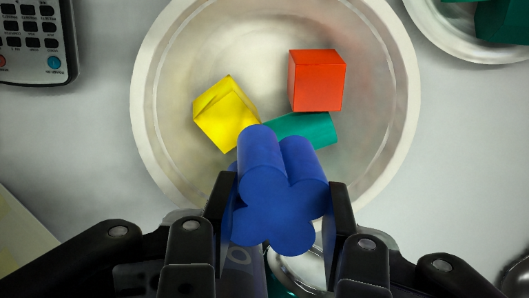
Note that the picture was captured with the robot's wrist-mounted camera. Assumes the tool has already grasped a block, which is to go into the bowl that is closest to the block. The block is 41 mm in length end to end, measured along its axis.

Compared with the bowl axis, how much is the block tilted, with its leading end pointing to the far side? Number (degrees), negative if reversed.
-2

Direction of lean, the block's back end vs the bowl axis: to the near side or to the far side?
Far side

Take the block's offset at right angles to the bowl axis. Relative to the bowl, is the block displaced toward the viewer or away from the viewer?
Away from the viewer

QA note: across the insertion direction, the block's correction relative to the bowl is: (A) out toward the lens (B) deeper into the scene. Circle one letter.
A
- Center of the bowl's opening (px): (277, 115)
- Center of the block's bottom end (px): (269, 164)
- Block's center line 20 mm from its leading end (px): (272, 186)
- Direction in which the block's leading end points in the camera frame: [-0.07, -0.42, 0.91]
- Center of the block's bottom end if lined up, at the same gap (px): (285, 138)
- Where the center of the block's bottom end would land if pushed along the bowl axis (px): (263, 138)
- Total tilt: 3°
